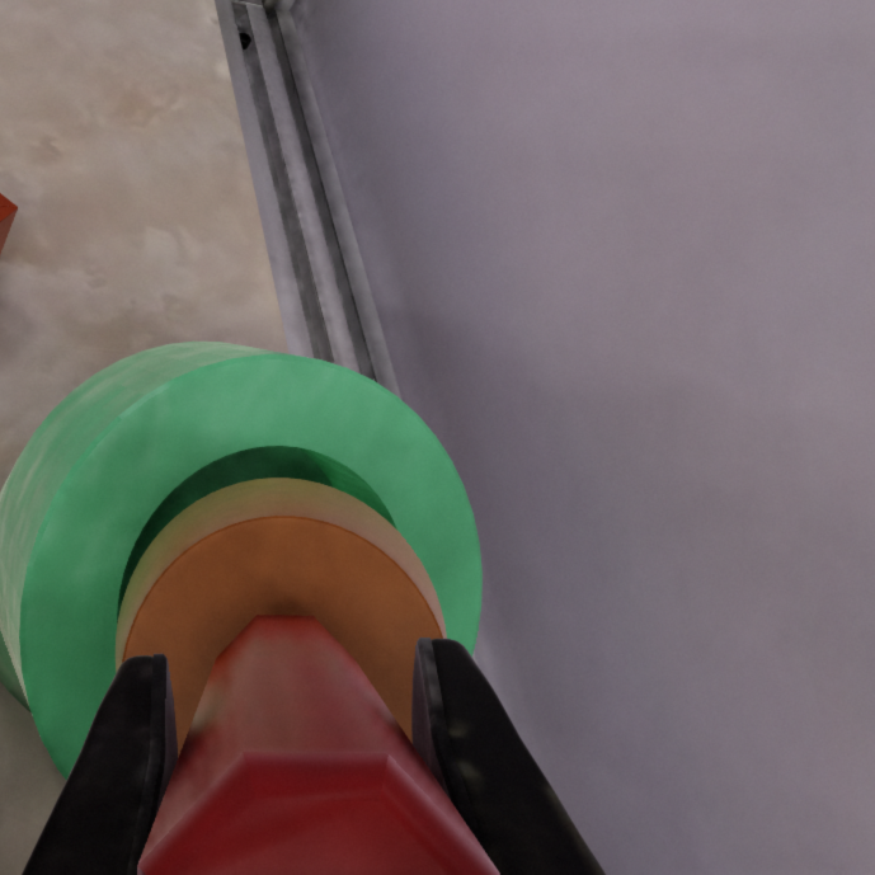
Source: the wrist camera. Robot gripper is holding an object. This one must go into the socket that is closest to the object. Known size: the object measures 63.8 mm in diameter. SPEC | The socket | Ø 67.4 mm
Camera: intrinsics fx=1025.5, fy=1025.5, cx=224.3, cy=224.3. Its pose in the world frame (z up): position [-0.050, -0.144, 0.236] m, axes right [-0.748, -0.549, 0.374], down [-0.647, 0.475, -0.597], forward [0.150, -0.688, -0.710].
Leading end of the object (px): (280,648)
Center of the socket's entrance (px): (270,603)
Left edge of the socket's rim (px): (116,621)
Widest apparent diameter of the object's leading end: 358 px
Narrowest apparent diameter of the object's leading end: 331 px
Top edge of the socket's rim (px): (269,445)
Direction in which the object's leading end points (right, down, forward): [0.04, 0.28, 0.96]
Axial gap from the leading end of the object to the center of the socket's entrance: 2.26 cm
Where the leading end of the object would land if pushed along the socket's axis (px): (240,612)
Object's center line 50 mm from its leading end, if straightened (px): (410,765)
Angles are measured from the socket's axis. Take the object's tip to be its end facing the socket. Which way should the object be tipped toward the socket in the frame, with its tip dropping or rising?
rising
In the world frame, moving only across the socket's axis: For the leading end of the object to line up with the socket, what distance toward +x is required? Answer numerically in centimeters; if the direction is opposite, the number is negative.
-0.39
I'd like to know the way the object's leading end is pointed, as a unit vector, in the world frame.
[-0.07, -0.55, -0.84]
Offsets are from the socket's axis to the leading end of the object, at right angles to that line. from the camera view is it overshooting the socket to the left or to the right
to the left
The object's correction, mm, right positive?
6.8 mm
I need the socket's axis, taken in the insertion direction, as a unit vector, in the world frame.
[0.36, -0.45, -0.82]
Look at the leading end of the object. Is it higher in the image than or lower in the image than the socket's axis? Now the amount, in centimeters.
Lower, 0.10 cm
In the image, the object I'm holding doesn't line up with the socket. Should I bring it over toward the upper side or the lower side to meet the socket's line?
upper
